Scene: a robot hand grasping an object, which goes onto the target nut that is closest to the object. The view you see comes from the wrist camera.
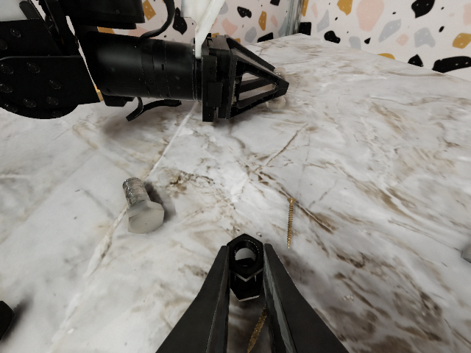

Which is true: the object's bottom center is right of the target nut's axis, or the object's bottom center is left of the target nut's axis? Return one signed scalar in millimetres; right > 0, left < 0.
0

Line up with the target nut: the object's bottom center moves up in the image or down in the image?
Down

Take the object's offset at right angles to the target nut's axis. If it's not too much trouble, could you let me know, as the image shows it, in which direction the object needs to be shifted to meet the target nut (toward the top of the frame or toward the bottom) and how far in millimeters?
Toward the bottom of the frame, 9 mm

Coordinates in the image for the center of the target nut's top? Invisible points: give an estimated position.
[245, 277]

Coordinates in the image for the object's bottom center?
[245, 258]

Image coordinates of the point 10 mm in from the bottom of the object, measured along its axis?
[245, 254]

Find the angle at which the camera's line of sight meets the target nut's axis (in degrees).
9°

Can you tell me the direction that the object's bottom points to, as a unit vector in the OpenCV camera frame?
[0.05, 0.61, 0.79]

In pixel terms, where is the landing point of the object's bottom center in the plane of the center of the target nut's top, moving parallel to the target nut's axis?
[245, 261]
